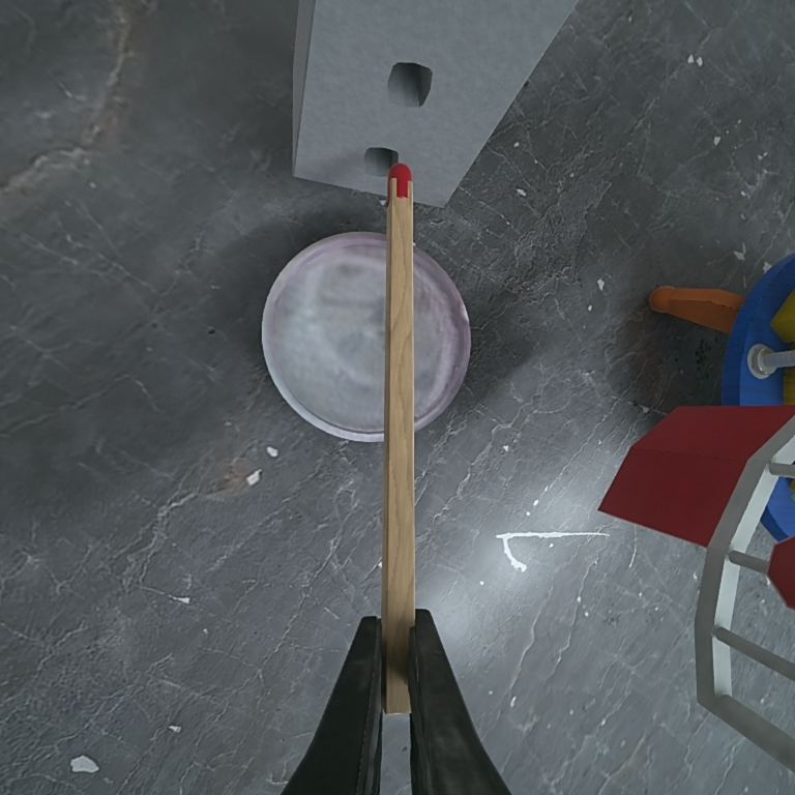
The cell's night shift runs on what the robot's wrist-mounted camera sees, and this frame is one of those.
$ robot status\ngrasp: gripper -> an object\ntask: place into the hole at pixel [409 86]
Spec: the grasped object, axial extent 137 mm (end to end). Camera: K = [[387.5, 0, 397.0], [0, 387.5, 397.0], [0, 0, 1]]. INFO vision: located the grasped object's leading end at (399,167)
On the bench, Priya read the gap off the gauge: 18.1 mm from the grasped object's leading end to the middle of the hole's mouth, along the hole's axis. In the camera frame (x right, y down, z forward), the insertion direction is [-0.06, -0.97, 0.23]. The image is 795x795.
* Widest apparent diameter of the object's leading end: 20 px
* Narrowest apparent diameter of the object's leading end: 16 px
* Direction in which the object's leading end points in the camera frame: [0.01, -0.97, 0.26]
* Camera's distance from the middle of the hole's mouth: 14.1 cm
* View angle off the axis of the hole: 38°
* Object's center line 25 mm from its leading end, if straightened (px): (405,241)
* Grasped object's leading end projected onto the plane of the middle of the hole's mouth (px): (396,118)

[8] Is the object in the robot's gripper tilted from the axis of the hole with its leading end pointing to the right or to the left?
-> Right

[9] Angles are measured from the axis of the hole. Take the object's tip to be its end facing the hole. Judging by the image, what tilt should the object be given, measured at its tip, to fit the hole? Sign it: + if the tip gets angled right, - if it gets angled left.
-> -3°

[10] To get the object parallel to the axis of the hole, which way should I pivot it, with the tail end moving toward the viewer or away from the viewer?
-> Away

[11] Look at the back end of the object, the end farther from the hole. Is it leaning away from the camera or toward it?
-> Toward it

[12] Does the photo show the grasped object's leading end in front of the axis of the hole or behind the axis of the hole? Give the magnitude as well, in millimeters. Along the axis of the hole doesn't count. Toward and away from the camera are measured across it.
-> 9.2 mm behind

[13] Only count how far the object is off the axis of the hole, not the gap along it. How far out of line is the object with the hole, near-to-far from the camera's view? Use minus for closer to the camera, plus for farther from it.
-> +9.2 mm
